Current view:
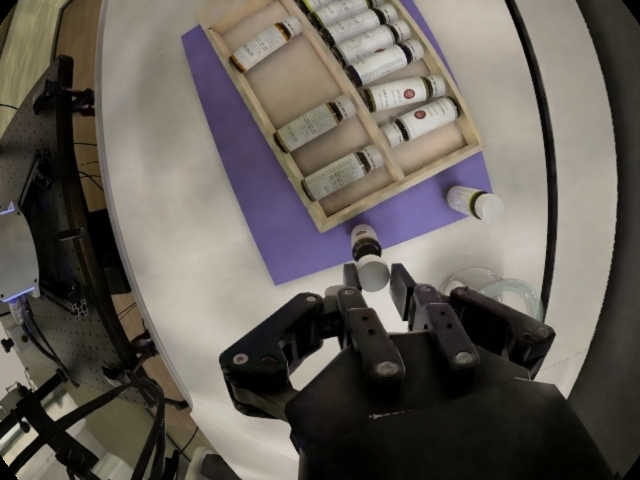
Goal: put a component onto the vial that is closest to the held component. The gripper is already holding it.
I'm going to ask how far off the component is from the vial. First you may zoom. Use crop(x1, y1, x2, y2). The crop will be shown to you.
crop(330, 210, 430, 310)
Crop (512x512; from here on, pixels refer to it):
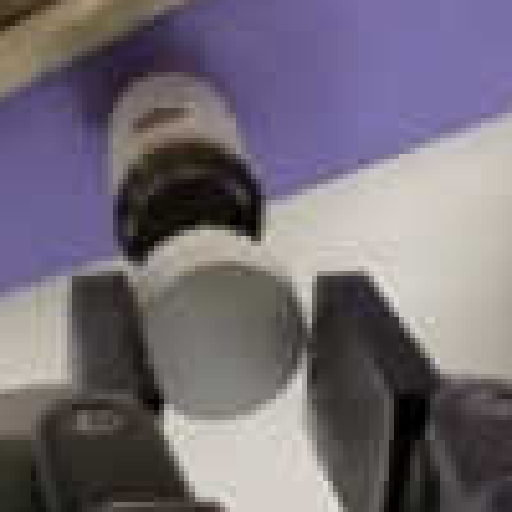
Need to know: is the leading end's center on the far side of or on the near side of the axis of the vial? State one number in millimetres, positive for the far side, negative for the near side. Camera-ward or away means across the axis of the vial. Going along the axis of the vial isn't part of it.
-0.2
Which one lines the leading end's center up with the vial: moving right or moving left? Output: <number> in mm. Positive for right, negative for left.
0.3
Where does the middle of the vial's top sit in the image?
(193, 236)
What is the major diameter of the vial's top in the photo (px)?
123 px
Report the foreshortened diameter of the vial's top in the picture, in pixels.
115 px
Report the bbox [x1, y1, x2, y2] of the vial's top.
[133, 178, 253, 293]
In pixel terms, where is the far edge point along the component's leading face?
(220, 372)
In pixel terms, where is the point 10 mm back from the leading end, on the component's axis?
(218, 332)
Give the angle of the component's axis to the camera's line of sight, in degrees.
24°
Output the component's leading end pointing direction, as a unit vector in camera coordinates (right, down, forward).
[0.02, -0.27, 0.96]
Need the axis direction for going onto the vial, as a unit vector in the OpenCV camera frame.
[0.10, -0.26, 0.96]
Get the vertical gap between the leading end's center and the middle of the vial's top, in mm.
27.5 mm
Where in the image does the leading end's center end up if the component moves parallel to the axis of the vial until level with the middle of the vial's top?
(191, 235)
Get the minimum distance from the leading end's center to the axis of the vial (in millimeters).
0.4 mm
